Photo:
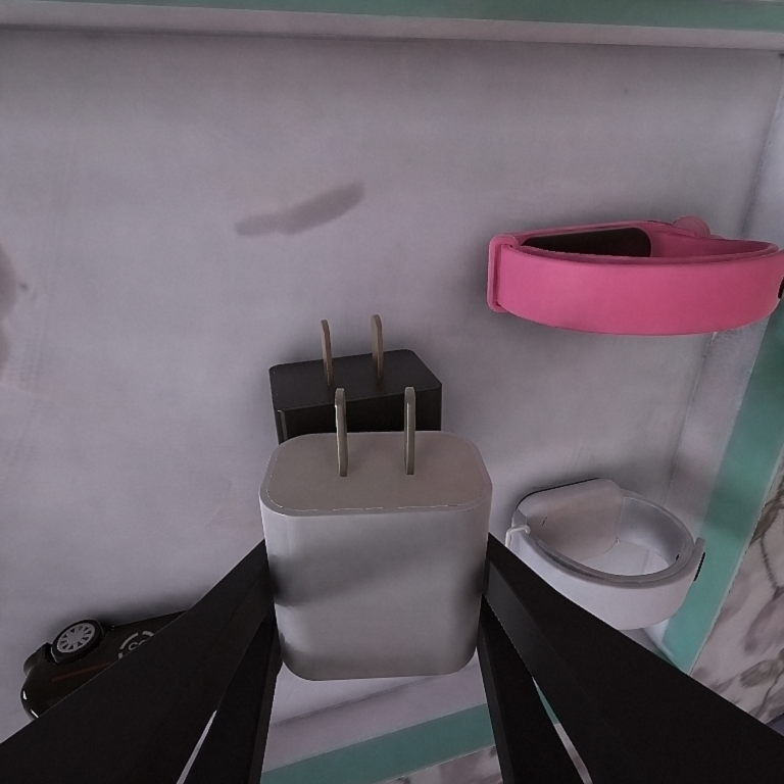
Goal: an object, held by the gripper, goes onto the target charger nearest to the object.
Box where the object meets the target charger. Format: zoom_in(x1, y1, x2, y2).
zoom_in(120, 280, 510, 670)
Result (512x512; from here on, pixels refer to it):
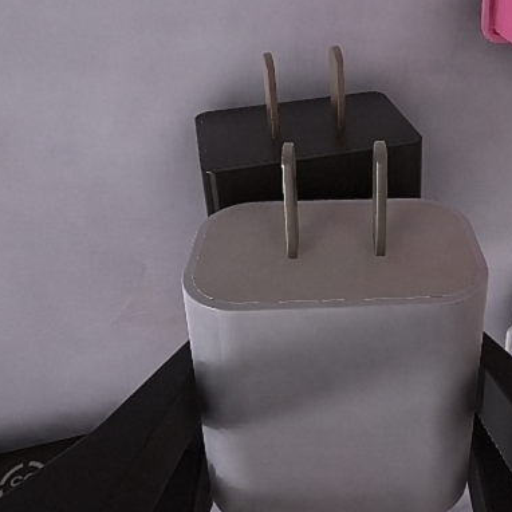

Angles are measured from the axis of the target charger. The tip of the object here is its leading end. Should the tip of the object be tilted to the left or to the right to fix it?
The tip should be tilted to the left.

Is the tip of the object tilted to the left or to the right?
The tip is tilted to the right.

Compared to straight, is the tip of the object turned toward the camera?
No

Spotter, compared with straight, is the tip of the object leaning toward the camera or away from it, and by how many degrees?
Away from the camera, 4°

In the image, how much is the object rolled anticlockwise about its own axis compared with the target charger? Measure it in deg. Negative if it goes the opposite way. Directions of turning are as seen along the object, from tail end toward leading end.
-1

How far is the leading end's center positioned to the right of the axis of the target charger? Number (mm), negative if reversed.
0.4

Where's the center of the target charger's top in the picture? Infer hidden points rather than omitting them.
(325, 276)

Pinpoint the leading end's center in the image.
(336, 299)

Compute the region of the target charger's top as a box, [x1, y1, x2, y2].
[206, 143, 425, 395]

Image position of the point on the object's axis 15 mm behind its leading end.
(337, 359)

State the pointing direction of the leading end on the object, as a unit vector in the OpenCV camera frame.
[-0.05, -0.42, 0.91]

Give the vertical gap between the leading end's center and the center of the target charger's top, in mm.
7.6 mm

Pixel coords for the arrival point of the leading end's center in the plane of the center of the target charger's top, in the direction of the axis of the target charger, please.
(327, 275)

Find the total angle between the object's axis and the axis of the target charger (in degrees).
12 degrees
